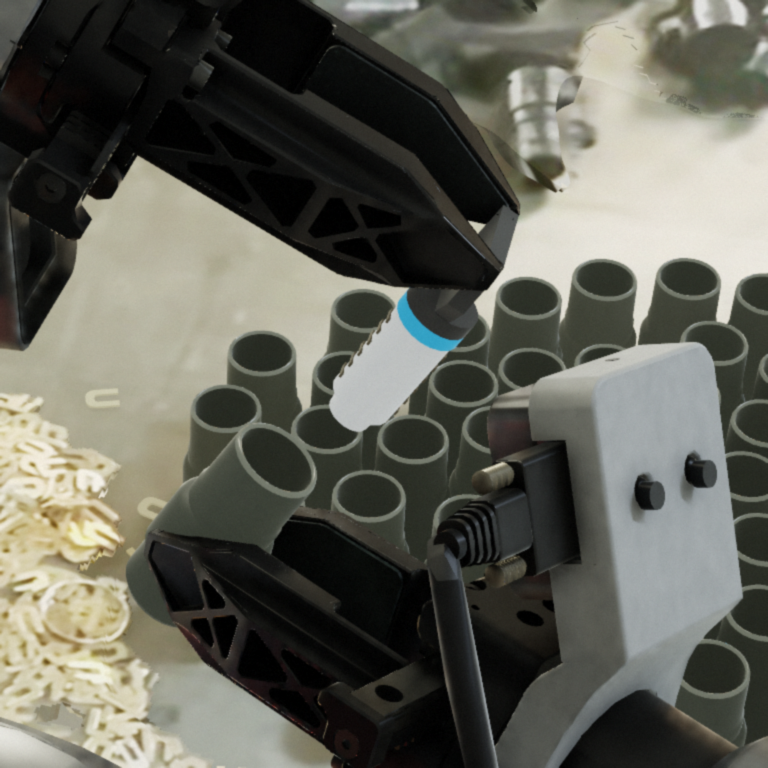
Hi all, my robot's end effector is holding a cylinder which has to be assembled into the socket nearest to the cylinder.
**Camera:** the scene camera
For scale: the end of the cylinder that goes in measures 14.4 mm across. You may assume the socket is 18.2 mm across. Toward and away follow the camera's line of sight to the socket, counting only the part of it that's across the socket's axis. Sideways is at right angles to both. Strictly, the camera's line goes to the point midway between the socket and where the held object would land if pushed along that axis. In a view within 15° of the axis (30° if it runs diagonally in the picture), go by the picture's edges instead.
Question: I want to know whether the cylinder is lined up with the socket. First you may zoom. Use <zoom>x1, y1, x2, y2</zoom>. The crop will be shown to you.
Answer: <zoom>170, 220, 510, 560</zoom>
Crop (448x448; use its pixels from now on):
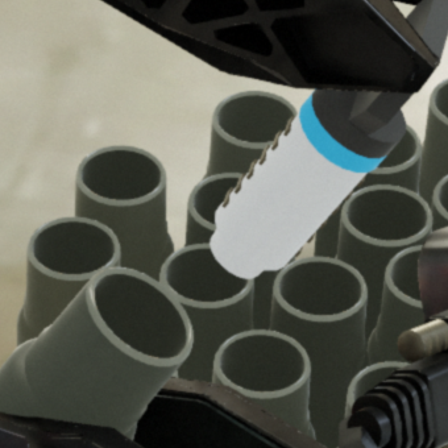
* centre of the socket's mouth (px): (142, 313)
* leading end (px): (235, 255)
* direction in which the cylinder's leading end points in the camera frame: [-0.55, 0.63, 0.54]
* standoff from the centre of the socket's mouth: 20.4 mm
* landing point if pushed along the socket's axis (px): (170, 331)
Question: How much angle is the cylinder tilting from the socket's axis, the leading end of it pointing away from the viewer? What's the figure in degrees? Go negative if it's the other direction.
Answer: -0.4
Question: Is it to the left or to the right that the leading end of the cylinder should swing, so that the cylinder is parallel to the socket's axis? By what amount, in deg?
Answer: 0.5° right
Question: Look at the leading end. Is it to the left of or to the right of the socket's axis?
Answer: right
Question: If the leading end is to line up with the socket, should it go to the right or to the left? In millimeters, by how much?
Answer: 5.5 mm left
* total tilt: 0.7°
